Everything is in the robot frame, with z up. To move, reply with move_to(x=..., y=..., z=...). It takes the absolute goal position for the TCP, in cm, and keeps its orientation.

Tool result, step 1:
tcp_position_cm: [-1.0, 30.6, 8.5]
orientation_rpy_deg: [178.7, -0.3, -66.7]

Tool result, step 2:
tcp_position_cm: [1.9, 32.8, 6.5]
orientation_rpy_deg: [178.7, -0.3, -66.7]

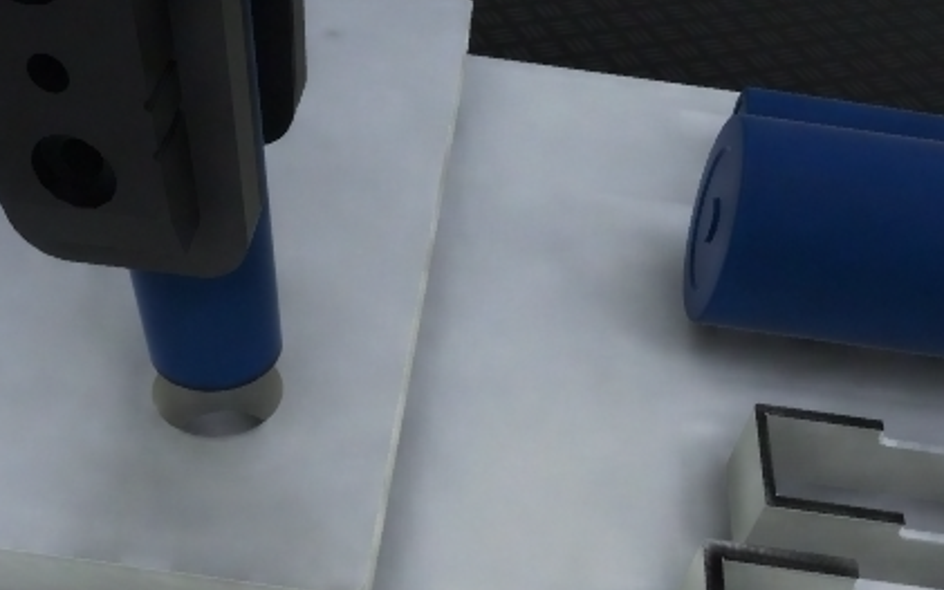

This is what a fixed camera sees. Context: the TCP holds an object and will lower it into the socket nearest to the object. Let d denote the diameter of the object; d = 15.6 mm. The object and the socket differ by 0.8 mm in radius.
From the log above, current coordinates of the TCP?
[1.9, 32.8, 6.5]
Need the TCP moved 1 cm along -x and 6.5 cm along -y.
move_to(x=0.9, y=26.3, z=6.5)
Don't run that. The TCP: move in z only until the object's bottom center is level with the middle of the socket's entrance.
move_to(x=1.9, y=32.8, z=5.0)
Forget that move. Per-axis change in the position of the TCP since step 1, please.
[2.9, 2.2, -2.0]
